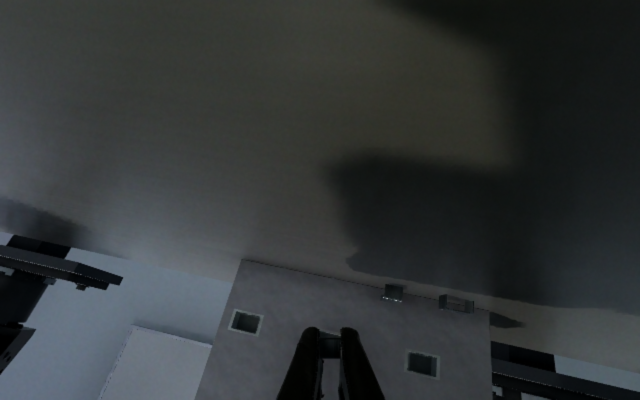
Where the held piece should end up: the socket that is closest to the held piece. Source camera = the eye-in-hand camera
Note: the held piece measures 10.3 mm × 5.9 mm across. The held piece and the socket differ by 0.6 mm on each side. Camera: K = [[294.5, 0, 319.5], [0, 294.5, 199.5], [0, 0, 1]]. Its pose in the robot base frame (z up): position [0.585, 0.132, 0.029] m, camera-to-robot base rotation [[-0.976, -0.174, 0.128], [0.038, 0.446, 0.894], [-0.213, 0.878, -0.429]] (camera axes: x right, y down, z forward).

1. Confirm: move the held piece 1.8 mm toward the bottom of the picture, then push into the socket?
No. That move goes the wrong way. Tilt the held piece's rear end 4 degrees toward the top of the picture, pivoting on its leading end. Roll it 12 degrees clockwise, as seen from its rear end. Move the held piece 1.8 mm toward the top of the picture. Then guide it straight in.

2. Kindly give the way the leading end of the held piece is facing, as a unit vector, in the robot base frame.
[0.04, 1.00, -0.07]

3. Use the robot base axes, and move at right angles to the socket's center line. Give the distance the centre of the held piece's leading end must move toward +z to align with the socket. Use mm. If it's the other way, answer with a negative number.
-1.8

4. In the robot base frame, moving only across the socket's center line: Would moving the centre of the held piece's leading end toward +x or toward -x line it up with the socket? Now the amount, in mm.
+x, 0.1 mm

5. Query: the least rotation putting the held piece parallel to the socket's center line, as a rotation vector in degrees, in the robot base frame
[4, 0, 2]
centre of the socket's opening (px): (330, 342)
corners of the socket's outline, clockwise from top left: (319, 330), (345, 336), (342, 354), (315, 348)
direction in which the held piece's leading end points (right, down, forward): [0.02, 0.38, 0.93]

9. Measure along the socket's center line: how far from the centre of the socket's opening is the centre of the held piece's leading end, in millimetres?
Hard to tell from nearly end-on: probably 18 to 33 mm. A look from the side would settle it.
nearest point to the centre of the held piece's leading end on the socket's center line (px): (330, 341)
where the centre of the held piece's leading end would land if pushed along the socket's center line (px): (330, 347)
